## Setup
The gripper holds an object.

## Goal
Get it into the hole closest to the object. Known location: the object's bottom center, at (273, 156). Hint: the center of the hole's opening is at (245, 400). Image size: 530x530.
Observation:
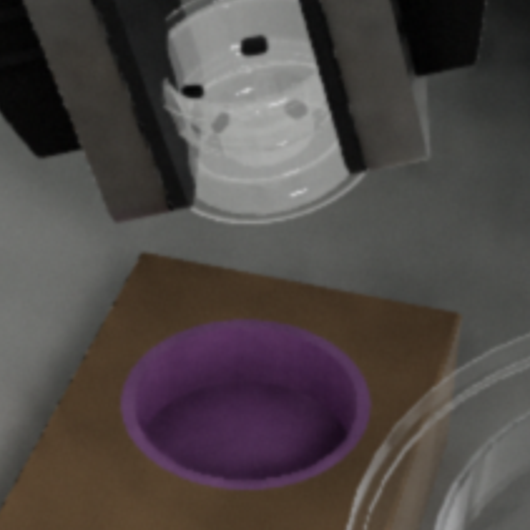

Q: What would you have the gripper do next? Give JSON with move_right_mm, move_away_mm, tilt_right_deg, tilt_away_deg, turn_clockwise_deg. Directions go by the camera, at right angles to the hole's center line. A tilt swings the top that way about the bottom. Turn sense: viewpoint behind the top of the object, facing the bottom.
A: {"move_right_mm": -2.2, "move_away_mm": -3.1, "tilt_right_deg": 11, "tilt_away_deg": 3, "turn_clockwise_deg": 0}
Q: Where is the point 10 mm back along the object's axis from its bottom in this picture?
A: (251, 62)
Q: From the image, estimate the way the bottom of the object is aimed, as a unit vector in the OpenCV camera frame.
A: [0.20, 0.67, 0.71]
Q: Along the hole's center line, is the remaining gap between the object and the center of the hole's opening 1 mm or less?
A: no
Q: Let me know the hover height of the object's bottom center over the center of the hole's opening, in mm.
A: 26
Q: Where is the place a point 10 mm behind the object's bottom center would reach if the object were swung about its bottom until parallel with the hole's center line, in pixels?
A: (274, 56)
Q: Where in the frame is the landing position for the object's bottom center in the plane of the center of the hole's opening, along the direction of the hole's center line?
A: (268, 379)
